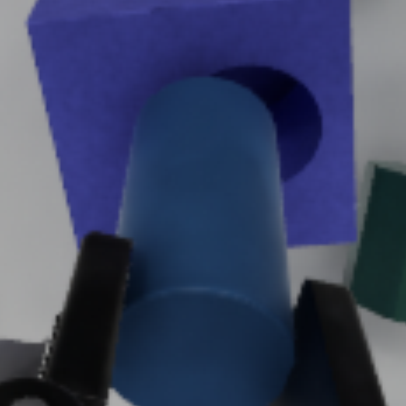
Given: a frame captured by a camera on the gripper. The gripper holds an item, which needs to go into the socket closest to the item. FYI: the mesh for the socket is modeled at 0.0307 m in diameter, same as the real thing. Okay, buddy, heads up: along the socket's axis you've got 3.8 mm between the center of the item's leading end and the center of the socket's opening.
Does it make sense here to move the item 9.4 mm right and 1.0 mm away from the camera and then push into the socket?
Not yet. Swing the item's tail end 3° toward the camera, pivoting on its leading end. Then make that move, and push it straight in.
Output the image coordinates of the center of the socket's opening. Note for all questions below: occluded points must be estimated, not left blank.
(249, 130)
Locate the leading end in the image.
(204, 136)
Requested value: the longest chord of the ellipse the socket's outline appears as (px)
145 px
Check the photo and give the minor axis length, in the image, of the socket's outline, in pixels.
125 px
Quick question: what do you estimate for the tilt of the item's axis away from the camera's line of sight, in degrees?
34°
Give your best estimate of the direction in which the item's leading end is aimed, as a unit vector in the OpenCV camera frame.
[0.05, -0.54, 0.84]
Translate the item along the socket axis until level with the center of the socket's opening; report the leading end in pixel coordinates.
(204, 127)
